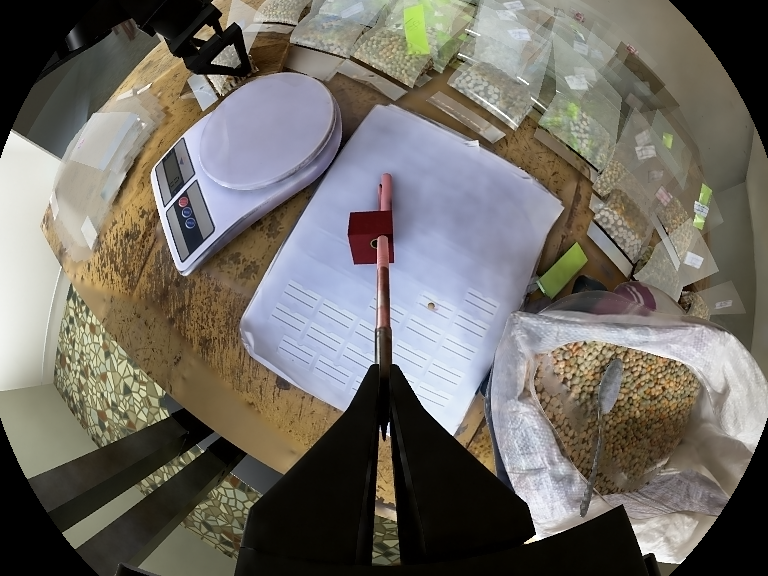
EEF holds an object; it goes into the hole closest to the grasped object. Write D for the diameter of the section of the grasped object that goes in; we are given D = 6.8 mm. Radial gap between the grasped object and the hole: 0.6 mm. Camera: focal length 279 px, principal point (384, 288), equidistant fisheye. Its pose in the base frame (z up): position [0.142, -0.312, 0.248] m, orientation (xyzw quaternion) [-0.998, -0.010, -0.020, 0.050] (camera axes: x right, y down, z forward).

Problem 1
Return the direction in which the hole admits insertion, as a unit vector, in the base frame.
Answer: [0.00, 0.88, -0.47]

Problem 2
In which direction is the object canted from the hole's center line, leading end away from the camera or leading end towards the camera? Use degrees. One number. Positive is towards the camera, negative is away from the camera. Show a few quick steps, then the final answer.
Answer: Leading end at (382, 238)
50 mm back along its center line: (383, 295)
If it were straight, that would be at (382, 305)
The difference has a component of 9.1 px towards the camera
At about 0.97 px/mm, that's 9.1 / 0.97 = 9.4 mm
Its rear end leans asin(9.4 / 50) = 11° that way, so its leading end points away from the camera
So: -11

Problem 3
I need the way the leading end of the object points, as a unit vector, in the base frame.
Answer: [0.01, 0.78, -0.62]

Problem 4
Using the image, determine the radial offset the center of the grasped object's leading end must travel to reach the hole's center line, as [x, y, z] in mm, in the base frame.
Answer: [-3.1, -3.0, -5.7]

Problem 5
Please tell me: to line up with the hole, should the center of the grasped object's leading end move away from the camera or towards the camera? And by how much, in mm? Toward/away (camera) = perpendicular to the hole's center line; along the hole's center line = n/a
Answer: away, 6.4 mm

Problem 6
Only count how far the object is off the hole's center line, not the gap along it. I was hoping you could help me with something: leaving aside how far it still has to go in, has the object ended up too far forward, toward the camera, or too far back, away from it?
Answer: forward

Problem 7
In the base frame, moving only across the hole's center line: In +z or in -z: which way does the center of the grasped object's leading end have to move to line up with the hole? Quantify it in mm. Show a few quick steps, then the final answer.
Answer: Move right ≈ -3.3 mm, along [1.00, 0.01, 0.03]
Move away from the camera ≈ 6.4 mm, along [0.03, -0.47, -0.88]
z: -3.3 × 0.03 + 6.4 × -0.88 = -5.7 mm
So: -z, 5.7 mm
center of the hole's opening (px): (377, 243)
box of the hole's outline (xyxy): [371, 239, 383, 247]
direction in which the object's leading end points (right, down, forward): [-0.01, -0.71, 0.70]
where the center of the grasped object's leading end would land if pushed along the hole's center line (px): (382, 237)
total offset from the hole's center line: 7.2 mm
